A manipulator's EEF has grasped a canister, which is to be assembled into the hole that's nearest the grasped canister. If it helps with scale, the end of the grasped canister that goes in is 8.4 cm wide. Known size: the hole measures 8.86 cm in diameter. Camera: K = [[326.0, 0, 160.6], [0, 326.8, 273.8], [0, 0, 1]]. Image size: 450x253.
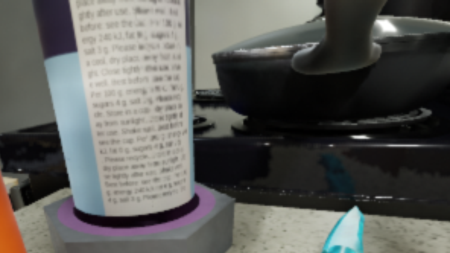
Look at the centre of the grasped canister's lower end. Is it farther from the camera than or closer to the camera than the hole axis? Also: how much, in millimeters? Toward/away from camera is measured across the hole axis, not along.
Unclear from this view: somewhere between 9.0 mm closer and 4.0 mm farther. A closer look or another angle would help.
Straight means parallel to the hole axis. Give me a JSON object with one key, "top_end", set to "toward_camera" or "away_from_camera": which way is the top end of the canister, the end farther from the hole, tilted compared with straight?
{"top_end": "away_from_camera"}
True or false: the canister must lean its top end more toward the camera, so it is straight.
True
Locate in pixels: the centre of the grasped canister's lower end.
[134, 195]
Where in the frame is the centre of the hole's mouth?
[136, 202]
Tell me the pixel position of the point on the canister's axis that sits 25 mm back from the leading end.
[130, 158]
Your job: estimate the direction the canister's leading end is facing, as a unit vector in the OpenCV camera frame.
[0.07, 0.87, 0.49]
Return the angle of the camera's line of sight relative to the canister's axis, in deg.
74
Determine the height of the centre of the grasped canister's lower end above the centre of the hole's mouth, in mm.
4.1
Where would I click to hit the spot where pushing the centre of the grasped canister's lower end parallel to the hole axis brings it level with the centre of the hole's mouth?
[135, 201]
